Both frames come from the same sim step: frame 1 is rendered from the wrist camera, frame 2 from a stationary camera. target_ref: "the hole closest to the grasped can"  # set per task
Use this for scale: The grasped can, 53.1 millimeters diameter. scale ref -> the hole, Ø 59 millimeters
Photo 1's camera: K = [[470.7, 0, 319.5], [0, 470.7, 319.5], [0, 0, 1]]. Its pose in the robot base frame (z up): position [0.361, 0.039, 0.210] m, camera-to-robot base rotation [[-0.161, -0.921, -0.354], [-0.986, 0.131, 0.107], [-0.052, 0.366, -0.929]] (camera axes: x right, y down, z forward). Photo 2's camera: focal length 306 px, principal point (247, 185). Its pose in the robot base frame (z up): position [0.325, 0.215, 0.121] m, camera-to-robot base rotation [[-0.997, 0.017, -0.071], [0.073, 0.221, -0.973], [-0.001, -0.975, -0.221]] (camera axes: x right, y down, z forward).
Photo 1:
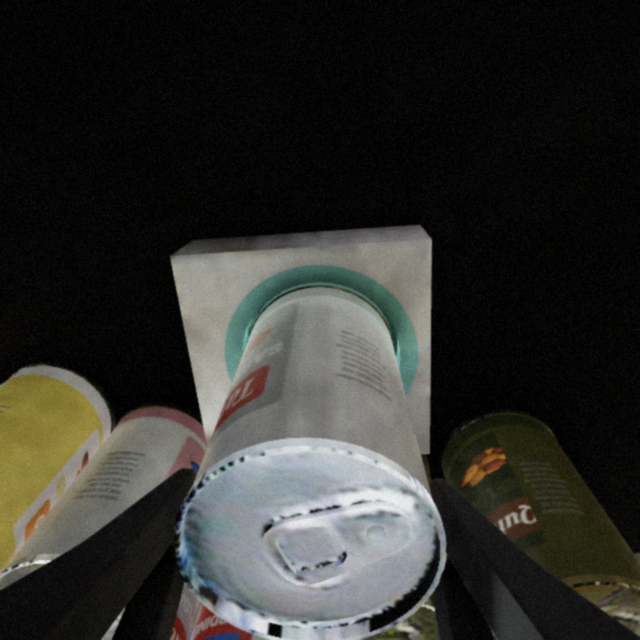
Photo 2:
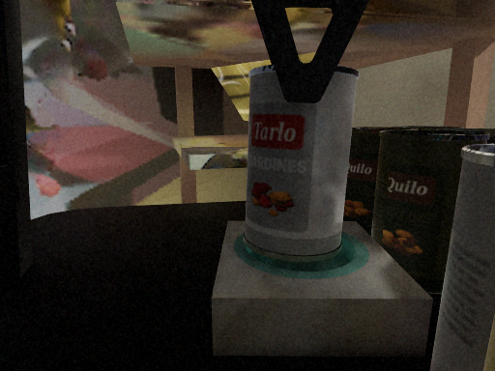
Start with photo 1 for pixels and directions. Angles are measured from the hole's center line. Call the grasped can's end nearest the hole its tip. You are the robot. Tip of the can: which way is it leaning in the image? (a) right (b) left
b

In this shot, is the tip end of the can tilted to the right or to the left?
It's tilted to the left.

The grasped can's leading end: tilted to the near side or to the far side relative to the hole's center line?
near side

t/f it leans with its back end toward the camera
false

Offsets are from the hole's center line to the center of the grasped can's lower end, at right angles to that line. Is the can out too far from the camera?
No
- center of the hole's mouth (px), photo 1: (320, 358)
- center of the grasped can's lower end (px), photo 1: (320, 351)
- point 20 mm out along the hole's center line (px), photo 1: (317, 385)
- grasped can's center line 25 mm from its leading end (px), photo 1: (318, 387)
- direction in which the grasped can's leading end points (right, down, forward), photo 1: [0.03, -0.40, 0.92]
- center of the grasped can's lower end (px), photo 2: (291, 240)
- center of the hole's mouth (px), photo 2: (299, 245)
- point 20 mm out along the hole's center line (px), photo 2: (300, 210)
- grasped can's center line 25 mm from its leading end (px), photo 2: (294, 196)
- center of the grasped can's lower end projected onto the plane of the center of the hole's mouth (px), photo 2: (291, 244)
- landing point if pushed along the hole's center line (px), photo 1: (320, 348)

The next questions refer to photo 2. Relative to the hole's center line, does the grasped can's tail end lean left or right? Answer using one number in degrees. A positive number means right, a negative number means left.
2

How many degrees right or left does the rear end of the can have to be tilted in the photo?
2° left.
